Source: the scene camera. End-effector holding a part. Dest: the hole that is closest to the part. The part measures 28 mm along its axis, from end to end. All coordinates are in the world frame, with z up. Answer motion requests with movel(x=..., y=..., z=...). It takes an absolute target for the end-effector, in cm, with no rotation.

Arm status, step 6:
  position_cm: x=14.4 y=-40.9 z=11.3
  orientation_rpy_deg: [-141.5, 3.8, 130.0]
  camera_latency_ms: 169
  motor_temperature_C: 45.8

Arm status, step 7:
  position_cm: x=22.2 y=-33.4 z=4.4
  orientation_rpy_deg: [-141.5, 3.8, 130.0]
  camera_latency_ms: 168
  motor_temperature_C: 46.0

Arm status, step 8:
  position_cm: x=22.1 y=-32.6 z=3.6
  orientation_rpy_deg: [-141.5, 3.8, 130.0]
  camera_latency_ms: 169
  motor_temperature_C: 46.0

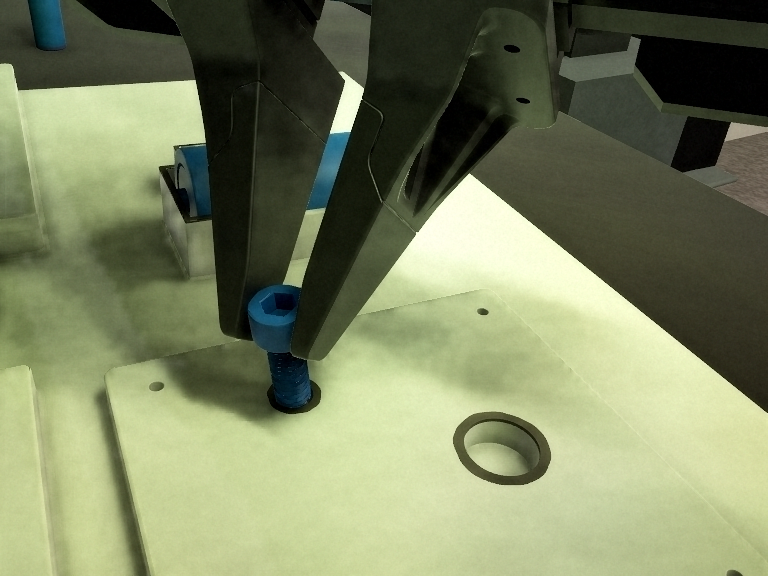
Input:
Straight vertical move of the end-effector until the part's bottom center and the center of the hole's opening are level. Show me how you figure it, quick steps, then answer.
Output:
Now at x=22.1 y=-32.6 z=3.6
Move by x=0.0 y=0.0 z=-0.2
x: 22.1 + 0.0 = 22.1
y: -32.6 + 0.0 = -32.6
z: 3.6 - 0.2 = 3.4
=> movel(x=22.1, y=-32.6, z=3.4)

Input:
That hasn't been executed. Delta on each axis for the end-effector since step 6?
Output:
x=7.7 y=8.3 z=-7.7

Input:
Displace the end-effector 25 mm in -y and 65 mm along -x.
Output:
movel(x=15.6, y=-35.1, z=3.6)
